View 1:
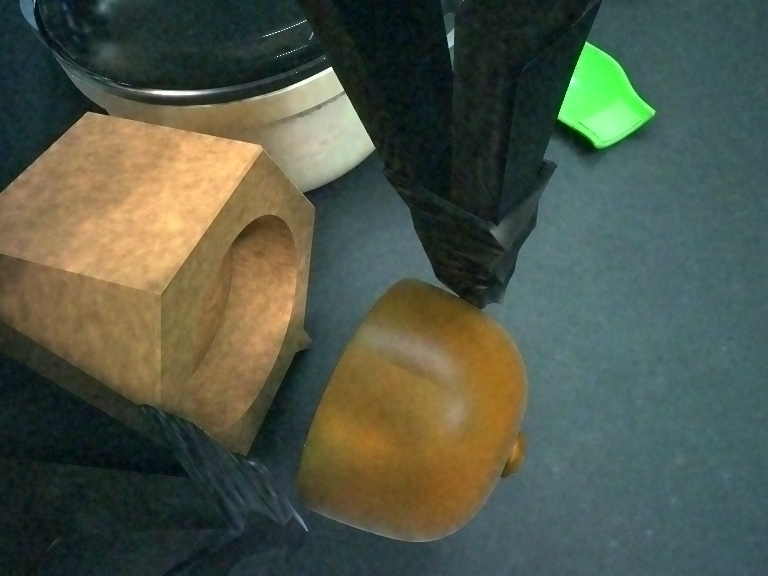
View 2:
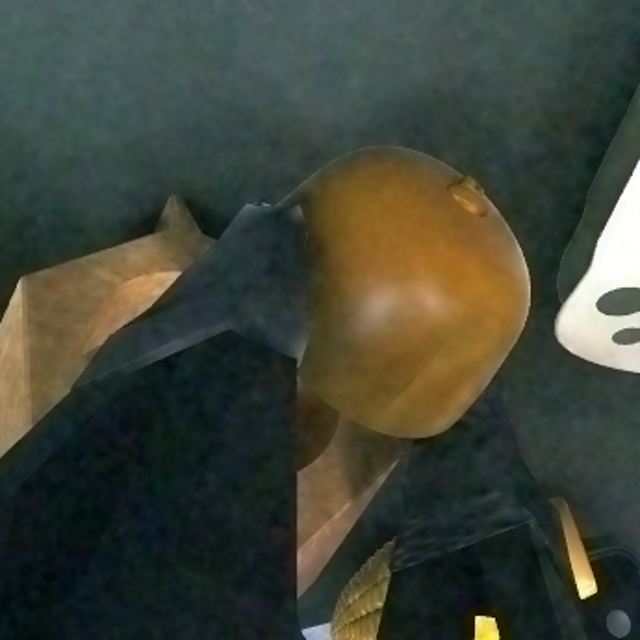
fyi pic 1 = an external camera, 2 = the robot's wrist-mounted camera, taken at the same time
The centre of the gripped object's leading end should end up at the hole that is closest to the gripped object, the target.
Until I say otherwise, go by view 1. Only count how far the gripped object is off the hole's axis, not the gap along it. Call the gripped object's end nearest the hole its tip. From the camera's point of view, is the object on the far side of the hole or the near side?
The near side

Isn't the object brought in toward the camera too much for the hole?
Yes

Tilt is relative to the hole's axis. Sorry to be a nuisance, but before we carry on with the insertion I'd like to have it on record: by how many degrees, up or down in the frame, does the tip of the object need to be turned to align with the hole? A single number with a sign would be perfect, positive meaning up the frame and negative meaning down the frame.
-10.0°

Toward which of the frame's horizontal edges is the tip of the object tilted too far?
Toward the top edge

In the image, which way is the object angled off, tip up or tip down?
Tip up

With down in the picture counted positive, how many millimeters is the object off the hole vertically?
7 mm

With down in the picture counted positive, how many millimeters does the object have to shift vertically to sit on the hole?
-7 mm

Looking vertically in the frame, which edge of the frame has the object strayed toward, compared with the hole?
The bottom edge

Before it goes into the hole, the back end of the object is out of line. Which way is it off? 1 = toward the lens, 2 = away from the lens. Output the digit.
1

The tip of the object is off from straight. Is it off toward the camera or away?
away
